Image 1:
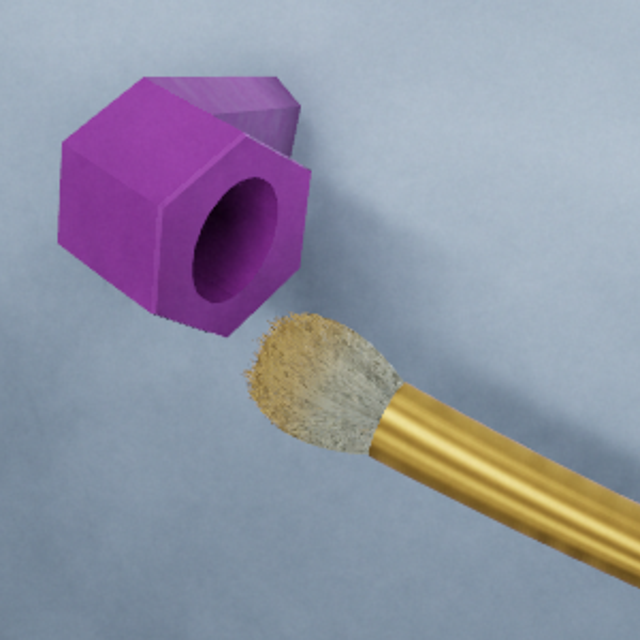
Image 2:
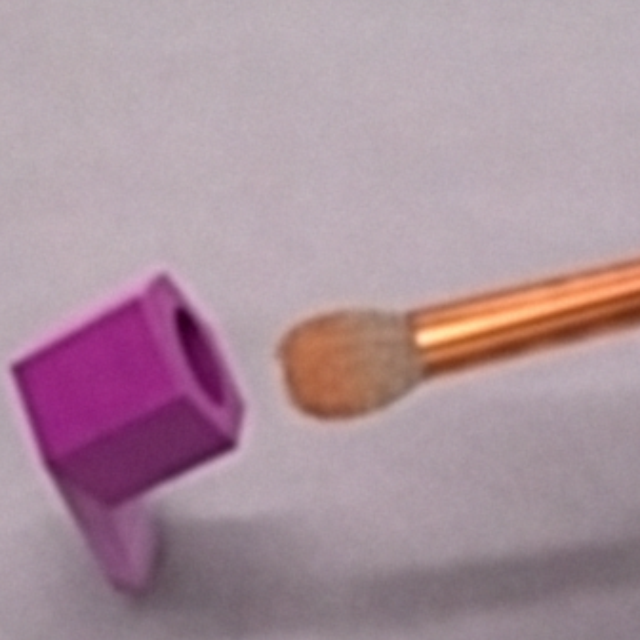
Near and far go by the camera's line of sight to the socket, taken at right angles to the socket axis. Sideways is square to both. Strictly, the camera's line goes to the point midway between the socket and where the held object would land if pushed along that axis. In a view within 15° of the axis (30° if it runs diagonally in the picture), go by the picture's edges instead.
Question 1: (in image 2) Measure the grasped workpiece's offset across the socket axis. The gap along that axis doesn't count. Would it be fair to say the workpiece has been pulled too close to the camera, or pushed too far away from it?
pulled

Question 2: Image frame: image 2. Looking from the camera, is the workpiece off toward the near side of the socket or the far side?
Near side

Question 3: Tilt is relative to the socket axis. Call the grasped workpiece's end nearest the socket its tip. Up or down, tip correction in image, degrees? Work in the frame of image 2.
Down 14°

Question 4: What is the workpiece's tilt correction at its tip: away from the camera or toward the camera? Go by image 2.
The tip needs 14° away from the camera.

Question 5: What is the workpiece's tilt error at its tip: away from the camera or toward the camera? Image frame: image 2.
The tip is off by 14° toward the camera.

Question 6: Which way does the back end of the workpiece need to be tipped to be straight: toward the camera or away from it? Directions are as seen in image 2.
The back end needs to be tipped toward the camera.

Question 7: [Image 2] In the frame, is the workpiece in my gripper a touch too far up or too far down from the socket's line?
down
